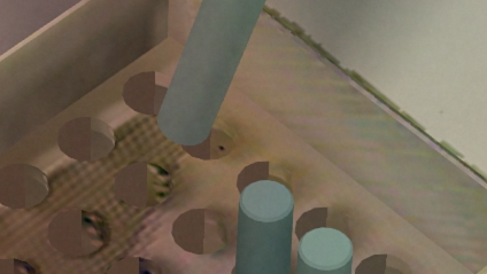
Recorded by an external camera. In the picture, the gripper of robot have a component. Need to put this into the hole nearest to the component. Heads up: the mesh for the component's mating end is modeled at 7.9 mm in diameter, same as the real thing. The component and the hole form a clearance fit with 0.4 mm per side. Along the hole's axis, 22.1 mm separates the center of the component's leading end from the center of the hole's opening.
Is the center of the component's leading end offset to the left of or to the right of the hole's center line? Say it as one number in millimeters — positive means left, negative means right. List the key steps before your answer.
Bottom at (182, 126), hole at (201, 231)
Gap along the axis ≈ 22.1 mm
Pushed straight in, it lands at (179, 222)
Its miss has a component of 21.7 px left
Scale that way ≈ 6.73 px/mm
Offset = 21.7 / 6.73 = 3.2 mm
Answer: 3.2
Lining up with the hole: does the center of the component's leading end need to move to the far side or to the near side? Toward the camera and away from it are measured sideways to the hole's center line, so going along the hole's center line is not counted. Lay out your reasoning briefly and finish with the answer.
Bottom at (182, 126), hole at (201, 231)
Gap along the axis ≈ 22.1 mm
Pushed straight in, it lands at (179, 222)
Its miss has a component of 8.1 px to the far side
Scale that way ≈ 5.19 px/mm
Offset = 8.1 / 5.19 = 1.6 mm
Answer: near side
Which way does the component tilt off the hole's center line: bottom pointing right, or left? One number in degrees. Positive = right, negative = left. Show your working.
Bottom at (182, 126)
20 mm back along its center line: (217, 40)
If it were straight, that would be at (185, 33)
The difference has a component of 32.4 px right
At about 7.12 px/mm, that's 32.4 / 7.12 = 4.6 mm
Its back end leans asin(4.6 / 20) = 13° that way, so its bottom points left
Answer: -13
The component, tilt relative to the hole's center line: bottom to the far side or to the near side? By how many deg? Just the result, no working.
2° to the far side
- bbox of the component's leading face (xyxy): [156, 104, 209, 147]
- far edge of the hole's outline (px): (202, 208)
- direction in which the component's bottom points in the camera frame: [-0.31, 0.59, 0.74]
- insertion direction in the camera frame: [-0.08, 0.64, 0.77]
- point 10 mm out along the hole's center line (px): (202, 188)
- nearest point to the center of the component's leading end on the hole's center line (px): (204, 135)
